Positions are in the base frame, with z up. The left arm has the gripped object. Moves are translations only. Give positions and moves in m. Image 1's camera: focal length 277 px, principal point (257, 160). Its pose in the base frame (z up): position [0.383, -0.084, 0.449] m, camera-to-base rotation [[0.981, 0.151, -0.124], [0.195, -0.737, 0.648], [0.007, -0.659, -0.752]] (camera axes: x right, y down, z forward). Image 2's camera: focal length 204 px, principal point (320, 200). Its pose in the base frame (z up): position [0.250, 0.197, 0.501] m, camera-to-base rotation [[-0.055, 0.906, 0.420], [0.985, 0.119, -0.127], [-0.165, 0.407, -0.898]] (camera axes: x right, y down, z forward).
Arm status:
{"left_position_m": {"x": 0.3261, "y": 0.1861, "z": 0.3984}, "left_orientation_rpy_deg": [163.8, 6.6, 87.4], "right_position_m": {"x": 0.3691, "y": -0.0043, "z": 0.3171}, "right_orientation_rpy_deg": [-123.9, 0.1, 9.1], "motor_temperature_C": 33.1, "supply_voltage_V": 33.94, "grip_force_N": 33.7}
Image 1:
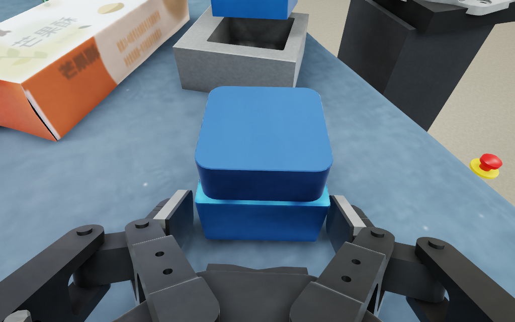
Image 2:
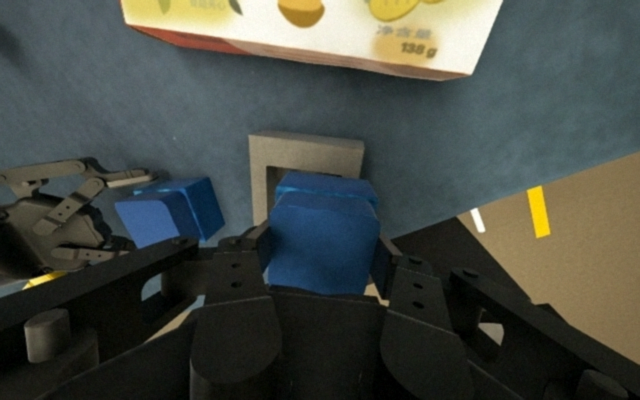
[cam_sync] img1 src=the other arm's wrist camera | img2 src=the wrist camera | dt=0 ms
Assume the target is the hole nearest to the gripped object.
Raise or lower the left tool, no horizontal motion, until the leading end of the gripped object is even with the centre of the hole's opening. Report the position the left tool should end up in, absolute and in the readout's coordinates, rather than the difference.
{"x": 0.3261, "y": 0.1861, "z": 0.3893}
